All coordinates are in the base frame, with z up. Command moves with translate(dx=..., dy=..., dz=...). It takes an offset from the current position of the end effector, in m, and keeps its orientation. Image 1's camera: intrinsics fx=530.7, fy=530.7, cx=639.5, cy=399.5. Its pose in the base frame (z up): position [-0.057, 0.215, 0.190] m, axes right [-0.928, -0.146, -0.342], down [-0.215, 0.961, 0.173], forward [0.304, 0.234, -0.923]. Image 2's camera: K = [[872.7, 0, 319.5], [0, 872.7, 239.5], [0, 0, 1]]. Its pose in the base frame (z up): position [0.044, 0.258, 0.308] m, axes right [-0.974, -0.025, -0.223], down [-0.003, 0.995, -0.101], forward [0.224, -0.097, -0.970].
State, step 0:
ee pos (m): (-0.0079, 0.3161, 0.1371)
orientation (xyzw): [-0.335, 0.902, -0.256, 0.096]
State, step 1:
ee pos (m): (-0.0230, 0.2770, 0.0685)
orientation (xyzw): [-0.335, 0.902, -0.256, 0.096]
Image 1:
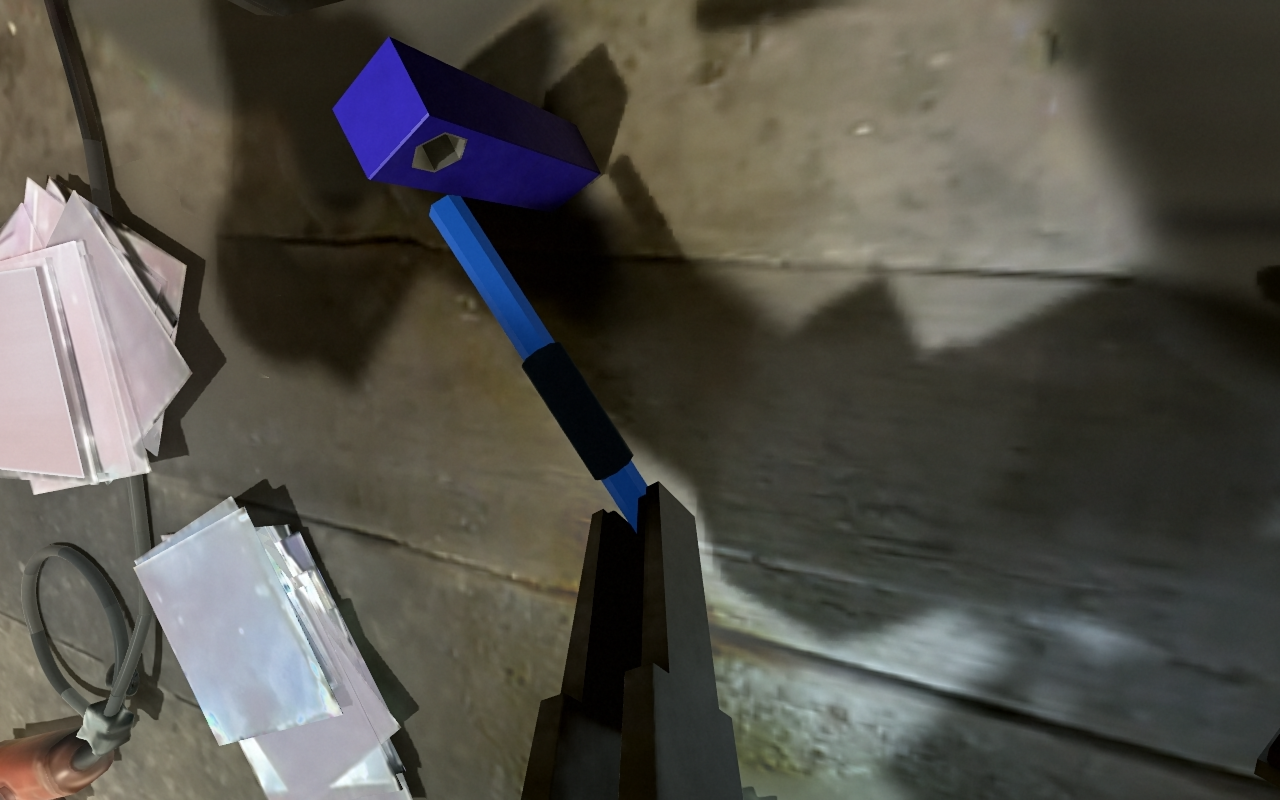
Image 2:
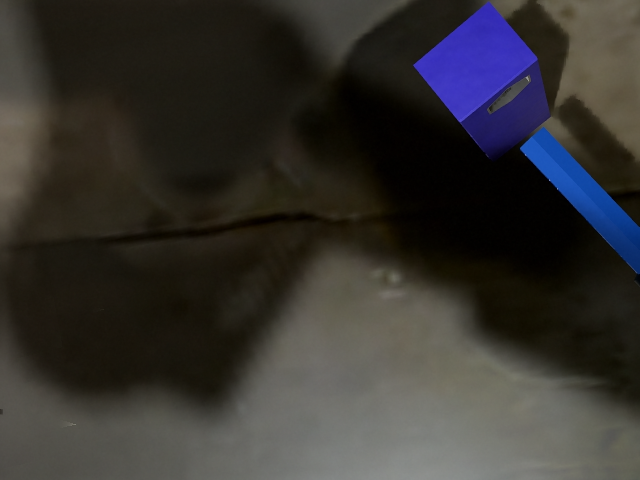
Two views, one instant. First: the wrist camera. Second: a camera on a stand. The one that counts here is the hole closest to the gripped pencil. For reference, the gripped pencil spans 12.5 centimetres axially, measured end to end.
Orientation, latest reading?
[-0.335, 0.902, -0.256, 0.096]
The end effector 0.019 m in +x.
translate(dx=0.0190, dy=0.0000, dz=0.0000)
